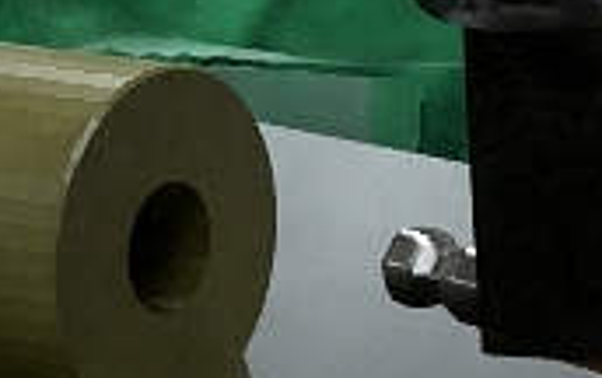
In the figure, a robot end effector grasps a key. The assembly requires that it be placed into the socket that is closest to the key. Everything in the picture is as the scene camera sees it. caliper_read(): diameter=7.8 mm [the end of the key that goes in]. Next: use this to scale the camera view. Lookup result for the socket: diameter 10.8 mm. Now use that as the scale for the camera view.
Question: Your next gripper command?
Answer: Tilt the key's tail end 6.0° up in the image, pivoting on its leading end. Shift the key 1.7 mm down in the image and 2.9 mm farther from the camera. Then guide it straight in.
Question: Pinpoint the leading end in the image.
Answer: [398, 260]
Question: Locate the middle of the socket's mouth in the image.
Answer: [169, 247]
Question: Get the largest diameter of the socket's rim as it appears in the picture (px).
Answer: 135 px
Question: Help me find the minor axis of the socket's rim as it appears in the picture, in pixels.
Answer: 81 px
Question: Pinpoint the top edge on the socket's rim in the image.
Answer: [180, 180]
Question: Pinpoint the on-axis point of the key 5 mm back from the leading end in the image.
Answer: [452, 276]
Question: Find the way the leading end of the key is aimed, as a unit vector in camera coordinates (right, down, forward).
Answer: [-0.79, -0.23, 0.57]
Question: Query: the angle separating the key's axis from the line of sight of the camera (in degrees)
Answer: 57.0°
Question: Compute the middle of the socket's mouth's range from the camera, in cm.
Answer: 31.5 cm
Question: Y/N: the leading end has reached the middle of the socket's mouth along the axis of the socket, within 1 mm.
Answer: no
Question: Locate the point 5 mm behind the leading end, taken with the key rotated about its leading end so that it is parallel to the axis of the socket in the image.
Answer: [453, 269]
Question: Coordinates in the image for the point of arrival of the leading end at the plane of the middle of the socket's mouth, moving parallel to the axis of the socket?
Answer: [151, 223]
